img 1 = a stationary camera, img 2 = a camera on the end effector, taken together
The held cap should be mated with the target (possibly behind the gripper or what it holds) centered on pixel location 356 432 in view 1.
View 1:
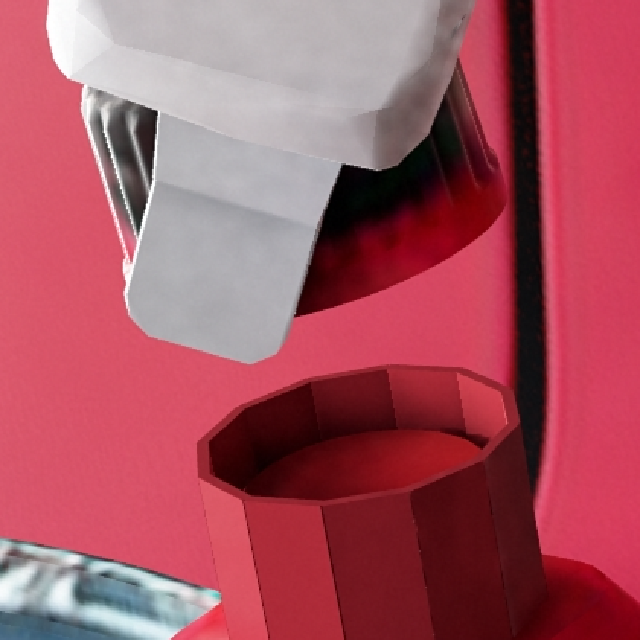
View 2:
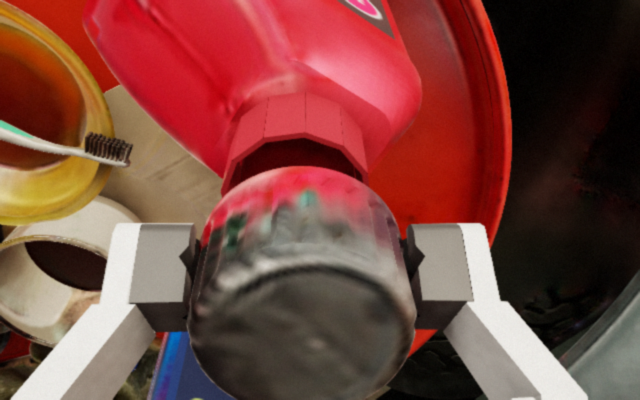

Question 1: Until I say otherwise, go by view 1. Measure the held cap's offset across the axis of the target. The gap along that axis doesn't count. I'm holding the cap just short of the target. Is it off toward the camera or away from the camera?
It's off away from the camera.

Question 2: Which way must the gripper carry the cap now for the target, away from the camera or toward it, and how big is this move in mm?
Toward the camera, 1.6 mm.

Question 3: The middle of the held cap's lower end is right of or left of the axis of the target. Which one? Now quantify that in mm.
0.4 mm left

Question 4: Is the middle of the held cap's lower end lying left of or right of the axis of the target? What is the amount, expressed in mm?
0.4 mm left

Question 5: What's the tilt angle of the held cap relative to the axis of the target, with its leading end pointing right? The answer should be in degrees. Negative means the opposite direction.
7

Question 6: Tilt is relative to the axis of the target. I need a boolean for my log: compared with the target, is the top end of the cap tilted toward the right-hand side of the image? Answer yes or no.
no

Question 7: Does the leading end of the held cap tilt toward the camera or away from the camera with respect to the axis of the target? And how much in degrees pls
2° toward

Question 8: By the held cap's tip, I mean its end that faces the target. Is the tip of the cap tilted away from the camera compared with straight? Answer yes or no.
no
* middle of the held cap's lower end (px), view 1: [320, 244]
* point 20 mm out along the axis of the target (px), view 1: [328, 273]
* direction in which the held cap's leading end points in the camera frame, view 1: [0.28, 0.91, 0.30]
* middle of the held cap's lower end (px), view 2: [301, 257]
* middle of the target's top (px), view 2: [296, 198]
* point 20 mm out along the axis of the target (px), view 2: [295, 250]
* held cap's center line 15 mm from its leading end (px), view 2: [302, 300]
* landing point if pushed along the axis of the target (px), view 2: [302, 196]
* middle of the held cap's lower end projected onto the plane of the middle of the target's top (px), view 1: [352, 427]
